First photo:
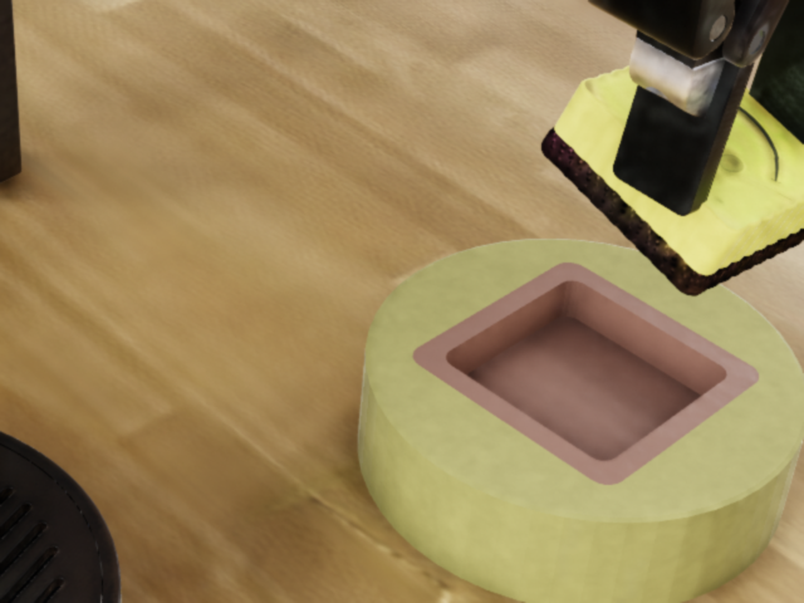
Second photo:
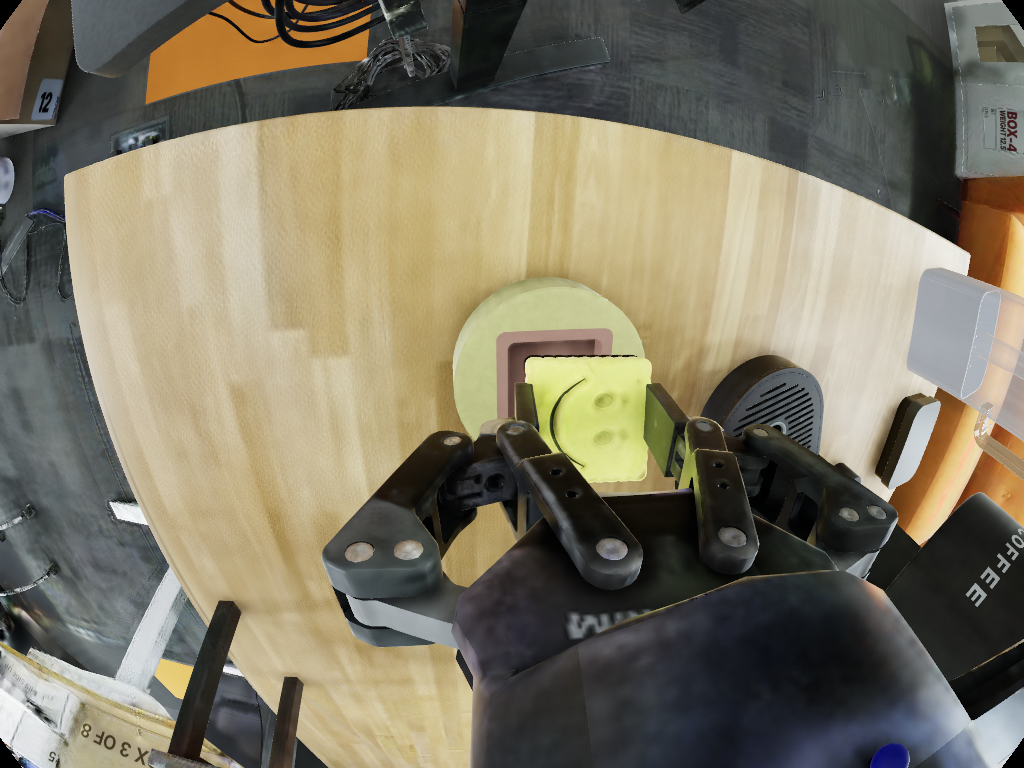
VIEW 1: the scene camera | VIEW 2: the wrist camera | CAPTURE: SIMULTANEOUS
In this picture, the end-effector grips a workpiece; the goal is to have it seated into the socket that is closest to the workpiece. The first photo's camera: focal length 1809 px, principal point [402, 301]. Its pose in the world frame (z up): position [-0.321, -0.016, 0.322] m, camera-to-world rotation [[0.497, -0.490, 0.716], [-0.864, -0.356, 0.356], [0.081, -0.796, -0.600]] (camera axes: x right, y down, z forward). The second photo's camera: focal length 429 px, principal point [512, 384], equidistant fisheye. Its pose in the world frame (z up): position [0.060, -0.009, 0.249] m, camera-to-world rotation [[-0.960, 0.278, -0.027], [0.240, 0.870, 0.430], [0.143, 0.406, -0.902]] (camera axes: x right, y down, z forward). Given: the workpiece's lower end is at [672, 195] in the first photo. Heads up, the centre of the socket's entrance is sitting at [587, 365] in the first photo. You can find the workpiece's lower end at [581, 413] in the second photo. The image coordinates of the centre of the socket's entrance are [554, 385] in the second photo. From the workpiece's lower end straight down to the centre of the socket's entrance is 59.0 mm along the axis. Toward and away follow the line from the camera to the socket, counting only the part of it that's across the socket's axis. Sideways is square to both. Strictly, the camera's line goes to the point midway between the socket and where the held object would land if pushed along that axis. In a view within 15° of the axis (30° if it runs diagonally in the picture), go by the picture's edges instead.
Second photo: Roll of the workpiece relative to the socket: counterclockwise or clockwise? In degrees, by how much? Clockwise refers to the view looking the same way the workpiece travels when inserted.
clockwise, 1°
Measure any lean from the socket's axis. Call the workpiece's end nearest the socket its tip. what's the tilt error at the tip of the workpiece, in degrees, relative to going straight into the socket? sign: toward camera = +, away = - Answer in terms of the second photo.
-19°
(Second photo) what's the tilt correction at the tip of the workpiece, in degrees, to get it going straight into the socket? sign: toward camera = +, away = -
+19°
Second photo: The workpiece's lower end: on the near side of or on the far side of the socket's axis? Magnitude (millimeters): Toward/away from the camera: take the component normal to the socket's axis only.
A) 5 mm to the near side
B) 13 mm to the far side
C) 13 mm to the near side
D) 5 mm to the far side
C
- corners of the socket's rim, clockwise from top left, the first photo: [438, 357], [572, 276], [734, 372], [604, 465]
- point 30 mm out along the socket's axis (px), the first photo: [604, 272]
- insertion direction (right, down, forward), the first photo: [-0.08, 0.80, 0.60]
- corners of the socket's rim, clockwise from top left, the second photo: [507, 342], [602, 338], [595, 423], [508, 430]
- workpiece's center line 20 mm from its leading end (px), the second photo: [589, 422]
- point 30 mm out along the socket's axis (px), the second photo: [567, 409]
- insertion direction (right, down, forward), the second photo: [-0.14, -0.41, 0.90]
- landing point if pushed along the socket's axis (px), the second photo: [551, 364]
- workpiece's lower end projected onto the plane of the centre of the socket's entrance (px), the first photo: [633, 386]
